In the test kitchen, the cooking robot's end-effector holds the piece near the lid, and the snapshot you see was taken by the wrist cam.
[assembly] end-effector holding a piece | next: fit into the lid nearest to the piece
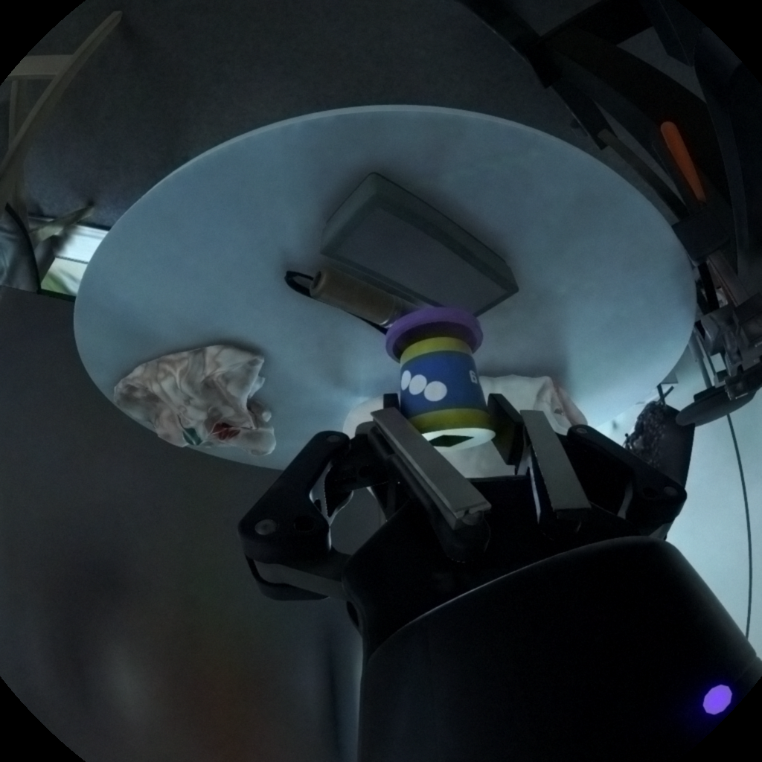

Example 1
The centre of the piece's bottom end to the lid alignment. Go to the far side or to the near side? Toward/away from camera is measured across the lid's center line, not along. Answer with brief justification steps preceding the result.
Leading end at (435, 355), lid at (434, 346)
Gap along the axis ≈ 2.2 mm
Pushed straight in, it lands at (435, 351)
Its miss has a component of 5.5 px to the far side
Scale that way ≈ 0.96 px/mm
Offset = 5.5 / 0.96 = 5.7 mm
Answer: near side
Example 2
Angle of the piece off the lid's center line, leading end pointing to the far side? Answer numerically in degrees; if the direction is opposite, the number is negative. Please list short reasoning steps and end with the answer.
If it were straight, the piece would be seen about 61° from end-on
It's seen about 62° from end-on
Its tail end leans 62 - 61 = 1° to the far side, so its leading end points to the near side
Answer: -1
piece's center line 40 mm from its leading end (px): (444, 427)
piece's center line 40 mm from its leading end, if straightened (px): (443, 427)
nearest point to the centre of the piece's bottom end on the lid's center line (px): (435, 349)
